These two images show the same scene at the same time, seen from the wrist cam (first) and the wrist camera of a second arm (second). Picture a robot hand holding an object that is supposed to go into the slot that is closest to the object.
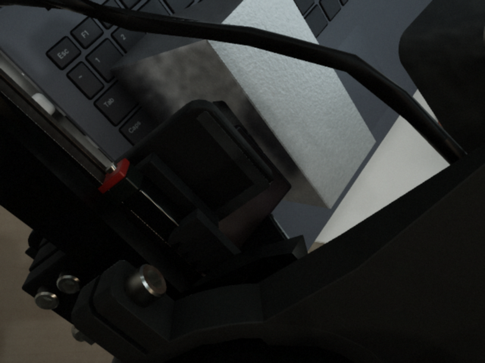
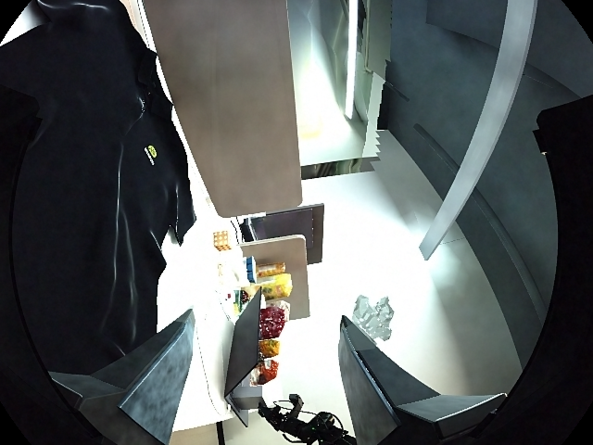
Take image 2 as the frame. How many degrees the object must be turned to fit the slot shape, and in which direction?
6° clockwise
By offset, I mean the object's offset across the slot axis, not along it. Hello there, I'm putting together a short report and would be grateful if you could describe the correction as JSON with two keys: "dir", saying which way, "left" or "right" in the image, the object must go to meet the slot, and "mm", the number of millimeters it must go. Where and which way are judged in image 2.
{"dir": "left", "mm": 9.7}
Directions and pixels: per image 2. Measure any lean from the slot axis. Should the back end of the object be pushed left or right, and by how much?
Right, 4°
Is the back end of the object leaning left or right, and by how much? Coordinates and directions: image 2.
Left, 4°
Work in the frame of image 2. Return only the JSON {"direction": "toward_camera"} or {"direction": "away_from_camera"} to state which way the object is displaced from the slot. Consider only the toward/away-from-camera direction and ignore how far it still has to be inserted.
{"direction": "away_from_camera"}
